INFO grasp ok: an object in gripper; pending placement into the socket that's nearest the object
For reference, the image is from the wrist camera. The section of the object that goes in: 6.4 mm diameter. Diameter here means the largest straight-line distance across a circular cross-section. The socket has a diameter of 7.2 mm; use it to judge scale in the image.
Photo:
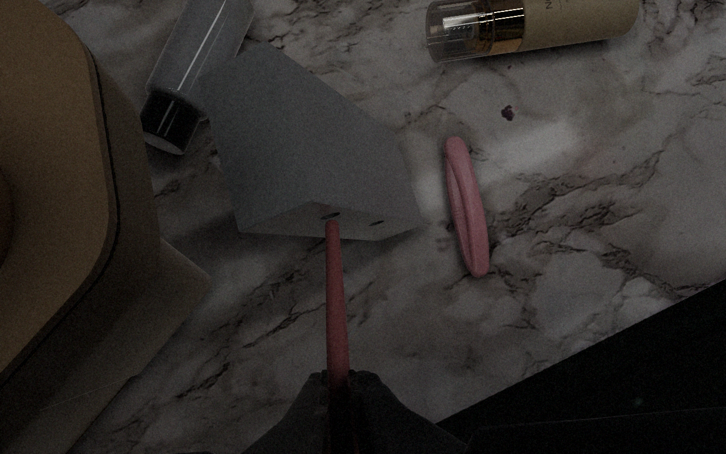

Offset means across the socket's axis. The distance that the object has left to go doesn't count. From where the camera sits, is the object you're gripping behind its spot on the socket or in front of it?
In front
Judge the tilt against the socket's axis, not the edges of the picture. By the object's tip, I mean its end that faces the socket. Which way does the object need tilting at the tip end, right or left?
Left
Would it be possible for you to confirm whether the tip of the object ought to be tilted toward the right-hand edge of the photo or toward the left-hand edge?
It ought to be tilted toward the left-hand edge.
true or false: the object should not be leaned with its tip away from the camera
true
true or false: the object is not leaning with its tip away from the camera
false
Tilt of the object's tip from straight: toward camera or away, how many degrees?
Away, 22°
